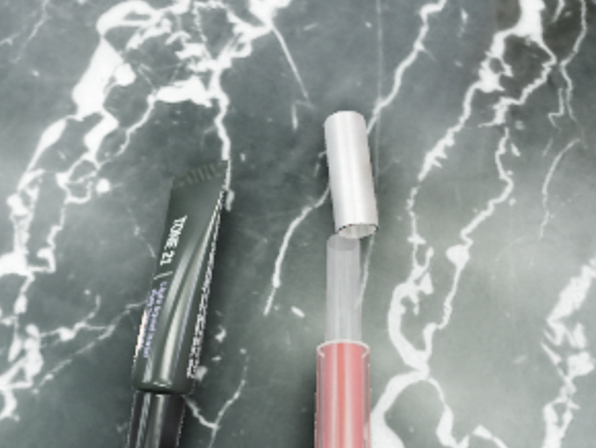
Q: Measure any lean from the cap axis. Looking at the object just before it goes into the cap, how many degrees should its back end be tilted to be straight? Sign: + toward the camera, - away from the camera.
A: -14°
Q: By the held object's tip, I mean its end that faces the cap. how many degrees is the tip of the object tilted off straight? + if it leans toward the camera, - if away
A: -14°
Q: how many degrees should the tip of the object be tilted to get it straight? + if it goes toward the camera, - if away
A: +14°
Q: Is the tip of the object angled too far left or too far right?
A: Too far right
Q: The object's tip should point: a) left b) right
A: a
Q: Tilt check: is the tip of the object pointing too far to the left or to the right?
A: right
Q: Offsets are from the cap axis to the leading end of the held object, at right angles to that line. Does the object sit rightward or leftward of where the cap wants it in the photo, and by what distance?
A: Leftward, 4.8 mm
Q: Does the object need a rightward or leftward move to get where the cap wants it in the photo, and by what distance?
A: Rightward, 4.8 mm
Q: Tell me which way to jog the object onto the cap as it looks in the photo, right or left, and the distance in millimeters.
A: Right, 4.8 millimeters
